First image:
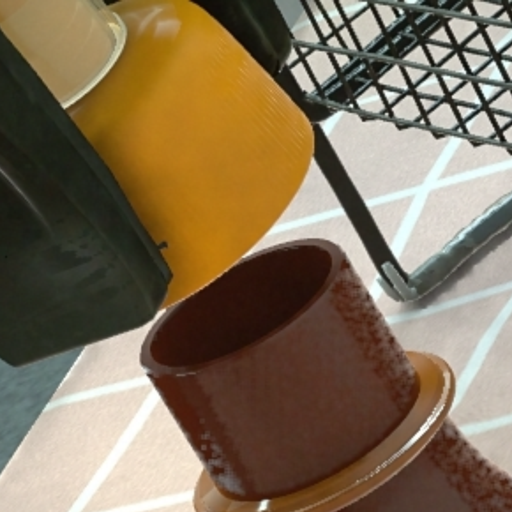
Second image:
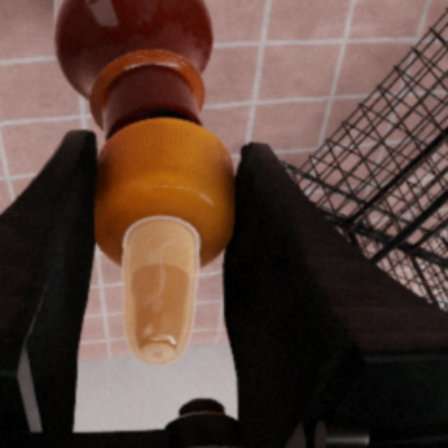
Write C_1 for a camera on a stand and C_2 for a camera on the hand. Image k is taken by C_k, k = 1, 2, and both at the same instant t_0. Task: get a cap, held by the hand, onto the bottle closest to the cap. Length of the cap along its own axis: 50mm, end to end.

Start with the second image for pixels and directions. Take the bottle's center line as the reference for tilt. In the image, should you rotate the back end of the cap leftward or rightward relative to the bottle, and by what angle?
Rightward, 8°
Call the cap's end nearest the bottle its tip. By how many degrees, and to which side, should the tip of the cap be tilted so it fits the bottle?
8° to the left
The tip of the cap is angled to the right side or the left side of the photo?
It is angled to the right side.
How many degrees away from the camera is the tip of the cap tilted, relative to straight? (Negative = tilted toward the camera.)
5°
